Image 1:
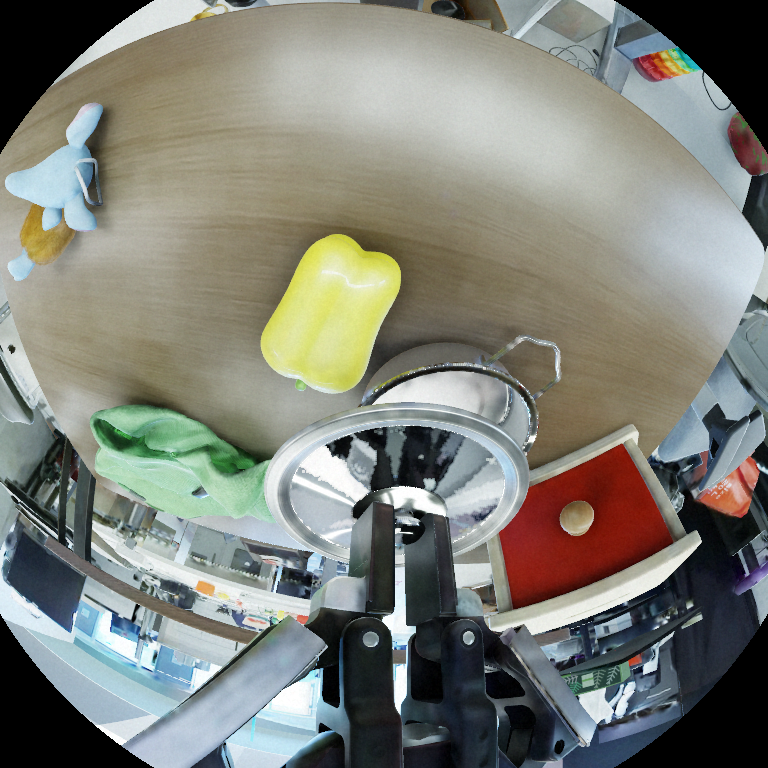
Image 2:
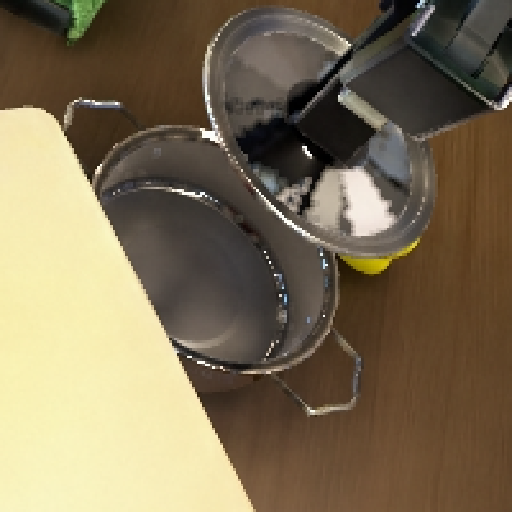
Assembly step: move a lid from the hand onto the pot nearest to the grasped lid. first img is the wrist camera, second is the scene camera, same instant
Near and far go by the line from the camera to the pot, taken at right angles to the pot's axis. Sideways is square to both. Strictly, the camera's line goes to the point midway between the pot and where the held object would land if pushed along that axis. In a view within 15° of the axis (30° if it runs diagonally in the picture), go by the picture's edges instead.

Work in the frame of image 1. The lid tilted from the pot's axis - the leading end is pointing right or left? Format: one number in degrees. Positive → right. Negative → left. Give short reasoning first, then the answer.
Leading end at x=398, y=506
10 mm back along its center line: x=399, y=529
If it were straight, that would be at x=398, y=530
The difference has a component of 1.7 px right
At about 2.84 px/mm, that's 1.7 / 2.84 = 0.6 mm
Its back end leans asin(0.6 / 10) = 3° that way, so its leading end points left
Final answer: -3
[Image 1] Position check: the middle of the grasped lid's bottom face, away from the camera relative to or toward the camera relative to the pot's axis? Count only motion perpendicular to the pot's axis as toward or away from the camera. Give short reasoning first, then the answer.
Image 1: leading end at x=398, y=506, pot at x=445, y=446
Image 2: leading end at x=320, y=130, pot at x=219, y=242
Let g be the gap along the axis, d the offset away from image 1's camera, and s the offset to the right in image 1
s ≈ -22.2 mm
In image 1 it looks 20.0 mm out along the axis: 0.76 g + 0.65 d + 0.06 s = 20.0
In image 2 it looks 51.5 mm out along the axis: 0.68 g - 0.49 d - 0.54 s = 51.5
Solving: g = 44.4 mm, d = -19.1 mm
Final answer: toward
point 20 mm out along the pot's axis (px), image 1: x=450, y=478
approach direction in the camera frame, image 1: [0.03, -0.61, 0.80]
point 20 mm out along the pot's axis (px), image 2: x=247, y=212
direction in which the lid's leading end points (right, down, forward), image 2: [-0.54, 0.48, 0.69]
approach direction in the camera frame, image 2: [-0.46, 0.55, 0.70]
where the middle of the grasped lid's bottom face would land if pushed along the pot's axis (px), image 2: x=257, y=198
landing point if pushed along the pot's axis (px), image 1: x=398, y=424
